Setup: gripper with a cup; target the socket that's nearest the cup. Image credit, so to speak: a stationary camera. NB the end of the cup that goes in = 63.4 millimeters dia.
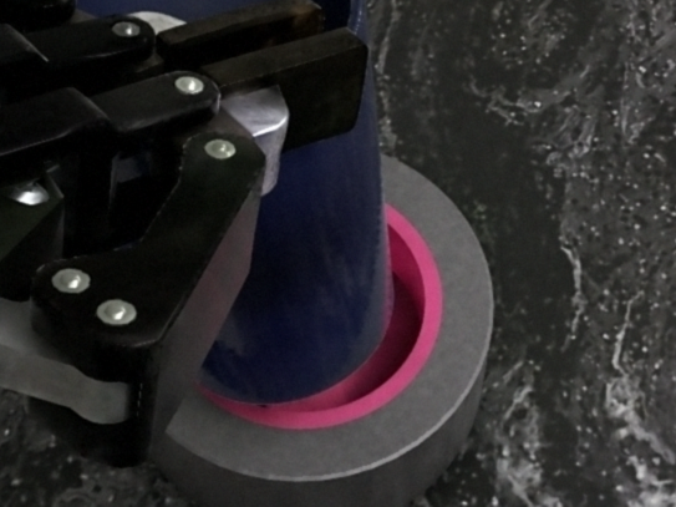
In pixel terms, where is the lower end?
(281, 312)

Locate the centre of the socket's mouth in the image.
(303, 299)

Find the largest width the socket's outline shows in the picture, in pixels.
245

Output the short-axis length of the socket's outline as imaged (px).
217

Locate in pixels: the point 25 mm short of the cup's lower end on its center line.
(263, 252)

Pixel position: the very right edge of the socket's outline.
(424, 292)

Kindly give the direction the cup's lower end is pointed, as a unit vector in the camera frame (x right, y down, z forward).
[0.12, 0.67, 0.73]

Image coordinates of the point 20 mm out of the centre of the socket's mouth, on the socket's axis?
(302, 263)

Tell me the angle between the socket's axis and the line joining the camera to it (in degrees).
27.2

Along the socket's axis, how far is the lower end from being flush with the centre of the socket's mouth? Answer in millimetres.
9.9 mm

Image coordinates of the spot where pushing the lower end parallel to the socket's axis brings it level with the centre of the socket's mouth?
(283, 328)

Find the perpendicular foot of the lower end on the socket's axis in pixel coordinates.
(302, 281)

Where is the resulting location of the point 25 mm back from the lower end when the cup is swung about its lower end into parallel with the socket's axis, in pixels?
(279, 267)

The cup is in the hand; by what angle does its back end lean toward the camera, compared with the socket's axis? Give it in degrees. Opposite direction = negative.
-11.0

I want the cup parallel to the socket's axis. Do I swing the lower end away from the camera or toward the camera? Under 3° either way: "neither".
Away

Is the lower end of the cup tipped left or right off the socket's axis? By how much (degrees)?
8.8° right

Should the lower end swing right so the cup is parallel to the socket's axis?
No

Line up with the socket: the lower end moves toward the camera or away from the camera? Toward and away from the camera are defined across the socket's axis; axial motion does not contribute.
Away

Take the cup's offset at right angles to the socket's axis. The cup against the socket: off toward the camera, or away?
toward the camera
